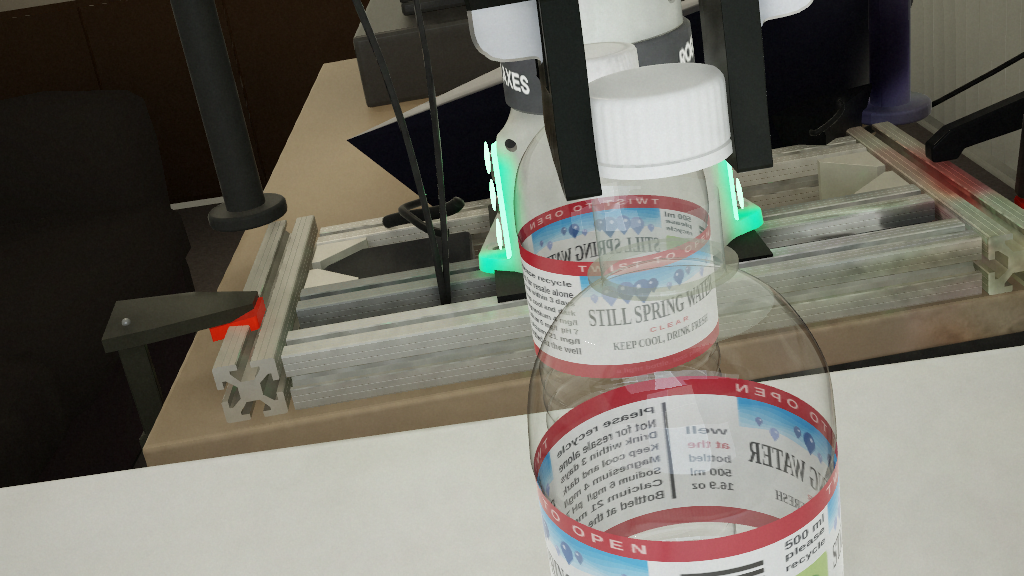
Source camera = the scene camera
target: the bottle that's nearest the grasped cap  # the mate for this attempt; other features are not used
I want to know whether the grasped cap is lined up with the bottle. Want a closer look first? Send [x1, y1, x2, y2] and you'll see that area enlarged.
[510, 0, 880, 370]
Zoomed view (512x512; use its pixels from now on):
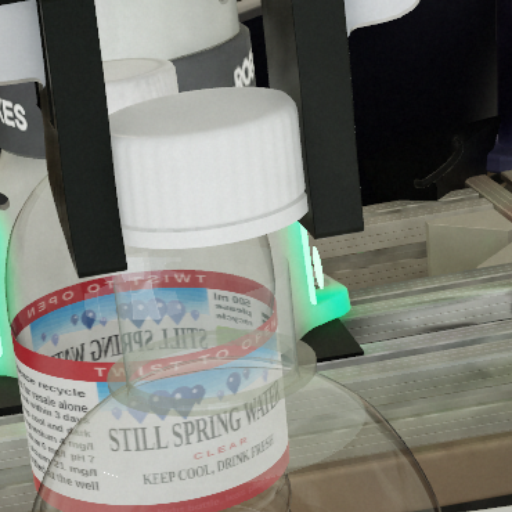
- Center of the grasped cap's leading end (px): (205, 215)
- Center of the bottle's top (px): (210, 364)
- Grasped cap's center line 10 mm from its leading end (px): (197, 144)
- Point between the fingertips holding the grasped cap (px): (205, 234)
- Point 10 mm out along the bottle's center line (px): (203, 298)
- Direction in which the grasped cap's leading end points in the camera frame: [0.15, 0.91, 0.37]
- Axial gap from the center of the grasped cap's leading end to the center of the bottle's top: 21.5 mm
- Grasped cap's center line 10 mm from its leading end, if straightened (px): (198, 144)
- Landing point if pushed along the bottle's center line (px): (220, 360)
